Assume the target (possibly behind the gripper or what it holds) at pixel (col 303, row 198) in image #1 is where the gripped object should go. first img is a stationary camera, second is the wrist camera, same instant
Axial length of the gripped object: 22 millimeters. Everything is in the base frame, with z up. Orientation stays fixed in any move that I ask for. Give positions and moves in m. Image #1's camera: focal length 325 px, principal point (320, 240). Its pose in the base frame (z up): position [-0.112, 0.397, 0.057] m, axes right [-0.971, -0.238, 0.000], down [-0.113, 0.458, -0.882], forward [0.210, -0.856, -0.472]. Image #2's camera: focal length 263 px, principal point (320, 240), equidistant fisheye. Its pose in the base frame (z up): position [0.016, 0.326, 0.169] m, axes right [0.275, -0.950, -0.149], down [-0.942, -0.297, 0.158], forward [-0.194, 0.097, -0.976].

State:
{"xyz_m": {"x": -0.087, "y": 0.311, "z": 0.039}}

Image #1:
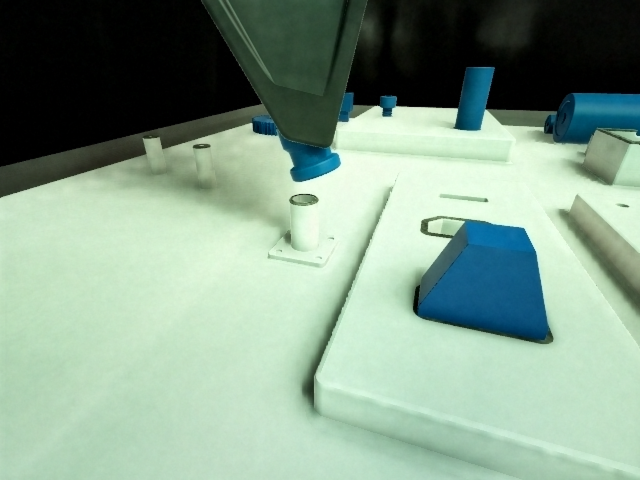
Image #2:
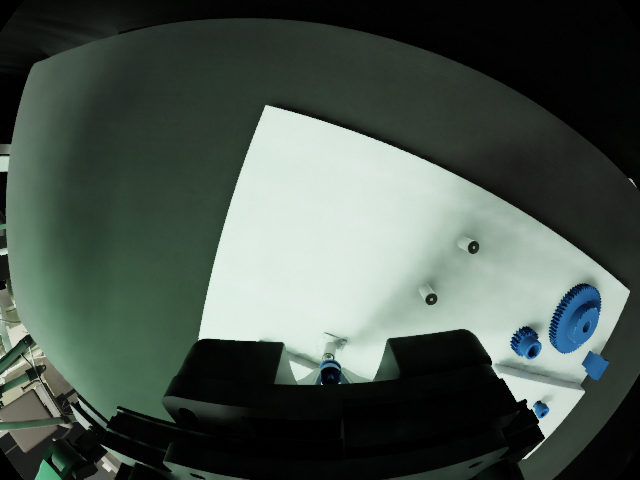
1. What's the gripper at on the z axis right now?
0.039
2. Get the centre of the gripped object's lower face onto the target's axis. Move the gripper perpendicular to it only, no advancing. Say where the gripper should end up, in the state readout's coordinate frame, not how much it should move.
{"x": -0.084, "y": 0.314, "z": 0.039}
